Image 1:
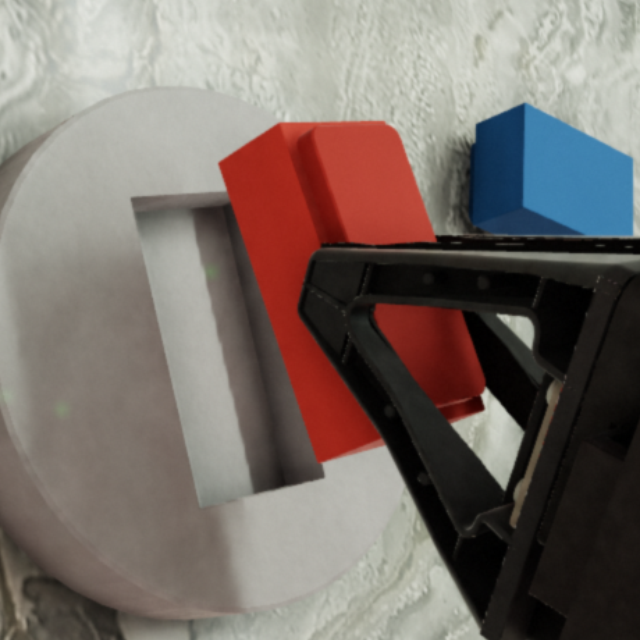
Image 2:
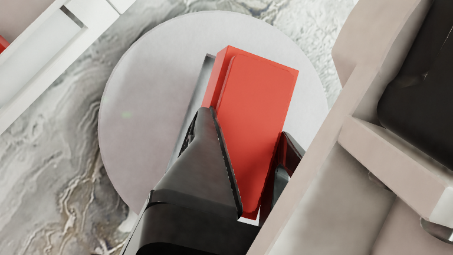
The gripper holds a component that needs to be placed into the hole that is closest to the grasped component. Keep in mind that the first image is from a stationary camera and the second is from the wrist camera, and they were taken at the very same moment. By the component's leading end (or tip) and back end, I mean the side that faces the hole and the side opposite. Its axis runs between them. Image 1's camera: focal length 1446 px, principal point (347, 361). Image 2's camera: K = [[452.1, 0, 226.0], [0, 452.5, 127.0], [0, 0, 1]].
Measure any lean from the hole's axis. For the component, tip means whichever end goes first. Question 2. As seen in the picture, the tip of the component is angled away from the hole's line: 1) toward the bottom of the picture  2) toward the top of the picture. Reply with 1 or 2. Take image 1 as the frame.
1

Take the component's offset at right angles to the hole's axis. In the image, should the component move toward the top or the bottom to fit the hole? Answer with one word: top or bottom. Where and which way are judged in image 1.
bottom

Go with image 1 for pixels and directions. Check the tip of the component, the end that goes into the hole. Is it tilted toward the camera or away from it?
Toward the camera

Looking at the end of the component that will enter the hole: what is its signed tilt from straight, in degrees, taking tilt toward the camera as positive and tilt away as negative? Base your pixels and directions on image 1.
5°

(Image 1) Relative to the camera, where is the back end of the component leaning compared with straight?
Away from the camera

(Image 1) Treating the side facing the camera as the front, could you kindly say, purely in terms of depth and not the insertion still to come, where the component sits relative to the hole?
Behind it

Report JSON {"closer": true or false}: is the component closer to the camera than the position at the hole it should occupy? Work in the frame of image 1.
{"closer": false}
